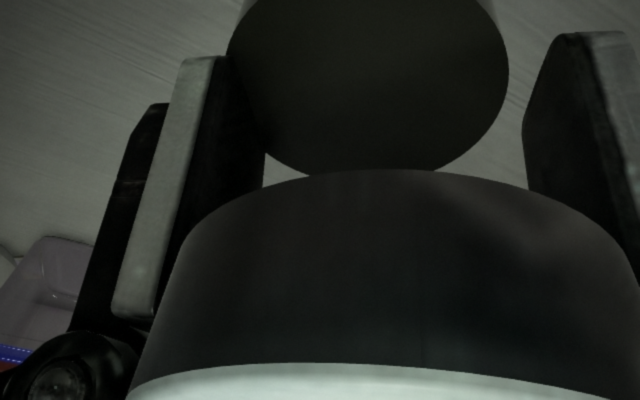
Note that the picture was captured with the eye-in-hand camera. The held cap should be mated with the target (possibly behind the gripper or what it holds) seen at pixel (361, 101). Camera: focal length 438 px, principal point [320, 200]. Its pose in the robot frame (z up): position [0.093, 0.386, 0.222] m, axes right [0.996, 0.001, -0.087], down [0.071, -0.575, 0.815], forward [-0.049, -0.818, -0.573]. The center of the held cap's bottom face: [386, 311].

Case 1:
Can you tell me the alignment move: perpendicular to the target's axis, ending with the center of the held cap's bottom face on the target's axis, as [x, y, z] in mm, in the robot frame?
[-3.3, -3.4, 0.0]
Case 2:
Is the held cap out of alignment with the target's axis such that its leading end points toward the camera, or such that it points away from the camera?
Away
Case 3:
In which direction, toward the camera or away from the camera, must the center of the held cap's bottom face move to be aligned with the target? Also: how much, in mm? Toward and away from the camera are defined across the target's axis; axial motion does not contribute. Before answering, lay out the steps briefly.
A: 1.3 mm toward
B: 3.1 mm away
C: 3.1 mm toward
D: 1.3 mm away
Leading end at [386, 311], target at [361, 101]
Gap along the axis ≈ 33.1 mm
Pushed straight on, it lands at [386, 84]
Its miss has a component of 16.8 px toward the camera
Scale that way ≈ 5.42 px/mm
Offset = 16.8 / 5.42 = 3.1 mm
Final answer: B
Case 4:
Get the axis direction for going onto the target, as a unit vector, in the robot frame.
[0.00, 0.00, -1.00]
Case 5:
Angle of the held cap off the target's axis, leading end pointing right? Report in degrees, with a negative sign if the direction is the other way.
1
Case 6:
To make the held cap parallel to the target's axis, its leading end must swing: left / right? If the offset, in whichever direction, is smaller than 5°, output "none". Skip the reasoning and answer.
none
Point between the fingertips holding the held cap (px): [387, 78]
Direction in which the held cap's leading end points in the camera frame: [0.10, -0.78, 0.62]
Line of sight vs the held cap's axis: 65°
